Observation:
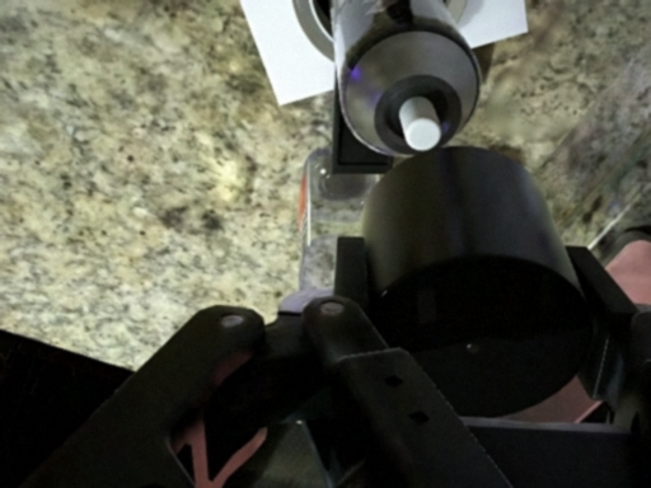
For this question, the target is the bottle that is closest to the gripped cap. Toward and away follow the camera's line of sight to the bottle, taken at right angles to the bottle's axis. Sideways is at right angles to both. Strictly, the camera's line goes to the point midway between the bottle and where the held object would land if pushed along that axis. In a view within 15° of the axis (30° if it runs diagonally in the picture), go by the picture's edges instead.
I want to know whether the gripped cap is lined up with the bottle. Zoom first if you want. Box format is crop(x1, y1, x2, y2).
crop(310, 40, 620, 350)
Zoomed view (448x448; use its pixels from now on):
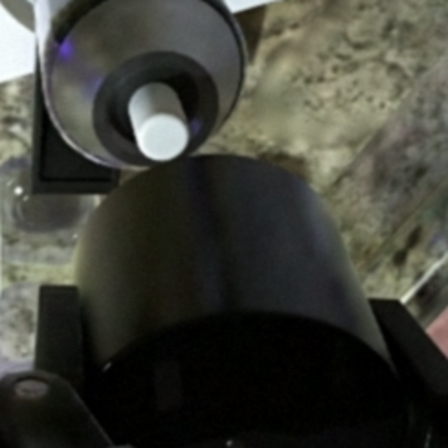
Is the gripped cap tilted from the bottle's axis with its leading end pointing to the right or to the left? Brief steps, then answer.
Leading end at (204, 272)
30 mm back along its center line: (222, 374)
If it were straight, that would be at (237, 376)
The difference has a component of 13.7 px to the left
At about 6.07 px/mm, that's 13.7 / 6.07 = 2.3 mm
Its tail end leans asin(2.3 / 30) = 4° that way, so its leading end points to the right
Answer: Right
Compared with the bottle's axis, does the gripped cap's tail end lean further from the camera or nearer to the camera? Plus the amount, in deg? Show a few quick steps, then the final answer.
If it were straight, the gripped cap would be seen about 38° from end-on
It's seen about 36° from end-on
Its tail end leans 38 - 36 = 2° nearer to the camera, so its leading end points further from the camera
Answer: Nearer, 2 degrees
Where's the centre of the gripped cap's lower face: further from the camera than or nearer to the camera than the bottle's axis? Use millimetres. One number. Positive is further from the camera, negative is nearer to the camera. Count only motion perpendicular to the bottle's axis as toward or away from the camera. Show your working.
Leading end at (204, 272), bottle at (164, 139)
Gap along the axis ≈ 40.9 mm
Pushed straight on, it lands at (171, 168)
Its miss has a component of 30.4 px further from the camera
Scale that way ≈ 3.84 px/mm
Offset = 30.4 / 3.84 = 7.9 mm
Answer: 7.9
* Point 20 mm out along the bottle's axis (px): (178, 184)
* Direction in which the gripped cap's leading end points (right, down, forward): [0.06, -0.59, 0.80]
